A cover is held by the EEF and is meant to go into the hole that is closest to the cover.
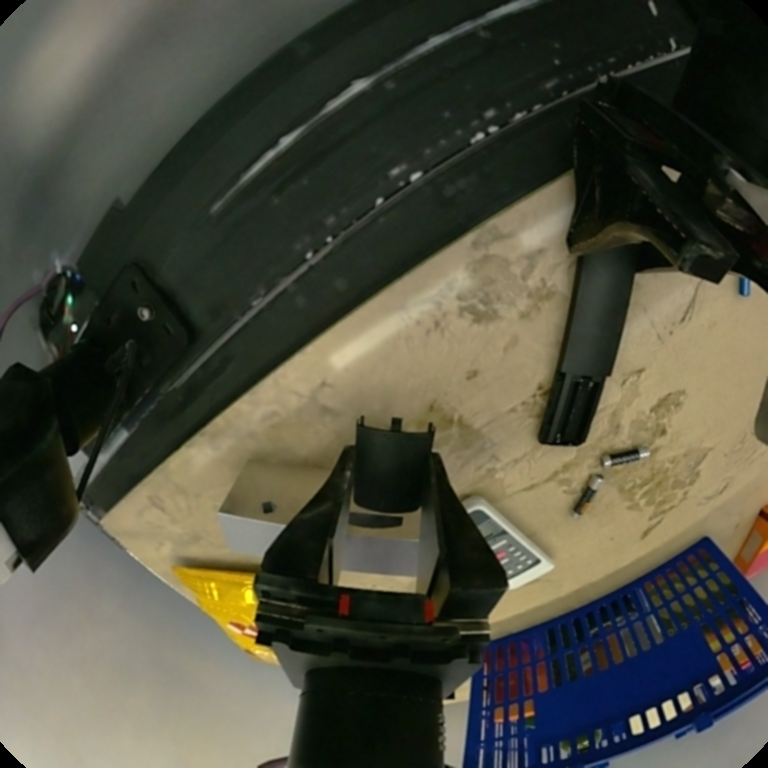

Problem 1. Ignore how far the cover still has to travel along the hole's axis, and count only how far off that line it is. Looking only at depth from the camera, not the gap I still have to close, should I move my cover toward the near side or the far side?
Toward the far side.
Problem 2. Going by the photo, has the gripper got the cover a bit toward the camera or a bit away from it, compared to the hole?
A bit toward the camera, 9 mm.
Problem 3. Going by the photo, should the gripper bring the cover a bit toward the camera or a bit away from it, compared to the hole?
A bit away from the camera, 9 mm.
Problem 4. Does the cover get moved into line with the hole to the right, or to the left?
left
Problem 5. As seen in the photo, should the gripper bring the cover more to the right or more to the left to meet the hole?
It should bring it more to the left.
